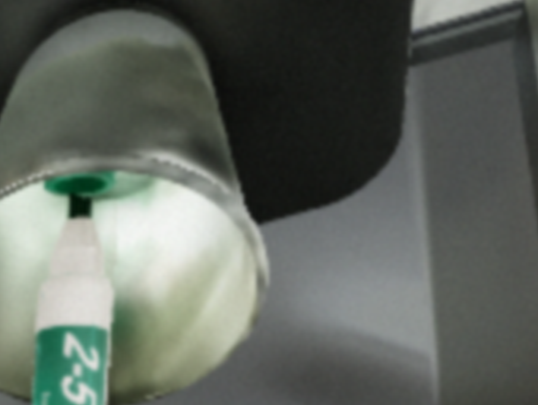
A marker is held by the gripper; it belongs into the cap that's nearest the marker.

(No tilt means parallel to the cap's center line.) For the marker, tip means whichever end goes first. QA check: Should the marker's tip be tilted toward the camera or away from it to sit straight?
The tip should be tilted 7.3° toward the camera.

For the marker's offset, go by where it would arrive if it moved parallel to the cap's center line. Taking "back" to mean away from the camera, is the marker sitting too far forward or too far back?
too far forward

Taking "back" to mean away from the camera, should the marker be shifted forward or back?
back
